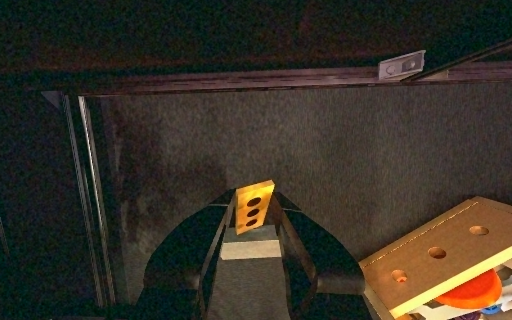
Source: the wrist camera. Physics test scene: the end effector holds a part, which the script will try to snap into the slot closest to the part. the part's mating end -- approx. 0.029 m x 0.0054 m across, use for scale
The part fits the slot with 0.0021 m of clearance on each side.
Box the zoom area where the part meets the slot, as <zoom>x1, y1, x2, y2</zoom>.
<zoom>170, 150, 280, 260</zoom>
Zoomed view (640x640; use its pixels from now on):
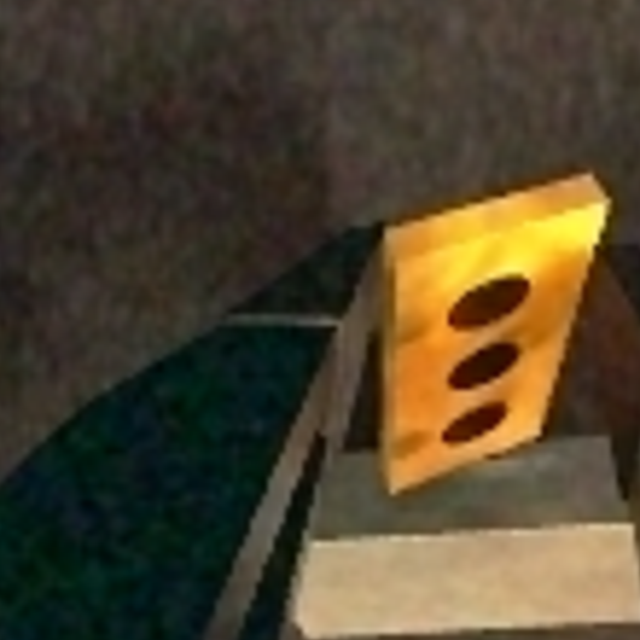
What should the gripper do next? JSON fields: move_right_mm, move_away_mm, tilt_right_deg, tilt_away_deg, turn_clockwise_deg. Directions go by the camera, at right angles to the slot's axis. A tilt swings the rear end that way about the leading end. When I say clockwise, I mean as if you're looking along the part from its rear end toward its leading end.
{"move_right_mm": 2.1, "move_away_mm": 5.0, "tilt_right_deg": -10, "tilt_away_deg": 6, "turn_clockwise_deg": 23}
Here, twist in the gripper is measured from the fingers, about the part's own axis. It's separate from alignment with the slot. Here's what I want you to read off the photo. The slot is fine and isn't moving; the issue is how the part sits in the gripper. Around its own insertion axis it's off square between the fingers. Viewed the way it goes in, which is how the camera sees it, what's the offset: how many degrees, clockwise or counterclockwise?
25.7 degrees counterclockwise
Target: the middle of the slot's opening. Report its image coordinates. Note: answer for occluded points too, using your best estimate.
(479, 482)
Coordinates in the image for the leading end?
(460, 451)
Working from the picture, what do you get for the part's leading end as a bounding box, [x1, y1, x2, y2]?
[380, 410, 537, 494]
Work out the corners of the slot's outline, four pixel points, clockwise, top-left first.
(399, 464), (561, 454), (564, 501), (396, 511)
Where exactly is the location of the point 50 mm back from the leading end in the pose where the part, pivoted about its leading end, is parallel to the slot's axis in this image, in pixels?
(421, 284)
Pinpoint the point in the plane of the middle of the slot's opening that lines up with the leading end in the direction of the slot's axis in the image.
(474, 510)
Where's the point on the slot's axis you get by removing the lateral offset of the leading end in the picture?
(466, 422)
